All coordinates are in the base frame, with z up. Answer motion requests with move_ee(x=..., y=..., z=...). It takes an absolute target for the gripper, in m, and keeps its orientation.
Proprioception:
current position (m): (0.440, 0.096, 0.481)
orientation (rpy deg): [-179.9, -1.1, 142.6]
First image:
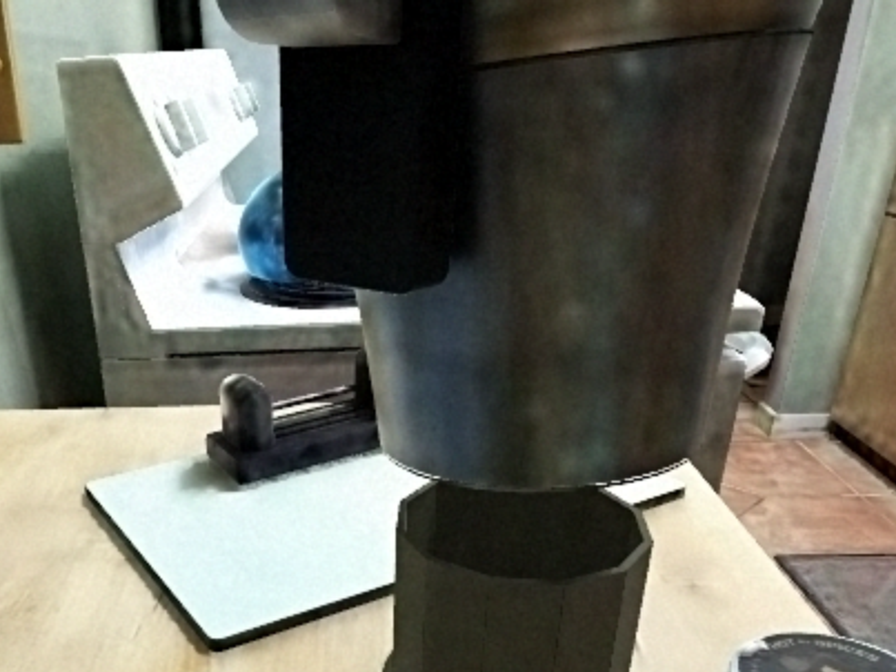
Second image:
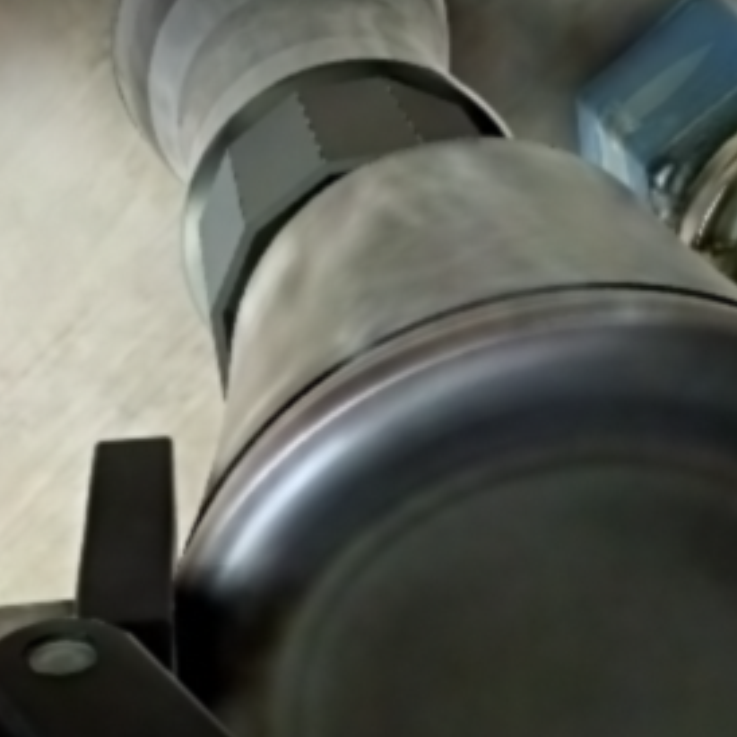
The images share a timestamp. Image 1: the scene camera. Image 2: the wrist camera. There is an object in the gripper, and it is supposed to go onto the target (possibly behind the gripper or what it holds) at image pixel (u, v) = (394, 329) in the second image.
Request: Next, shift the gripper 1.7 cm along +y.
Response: move_ee(x=0.440, y=0.113, z=0.481)
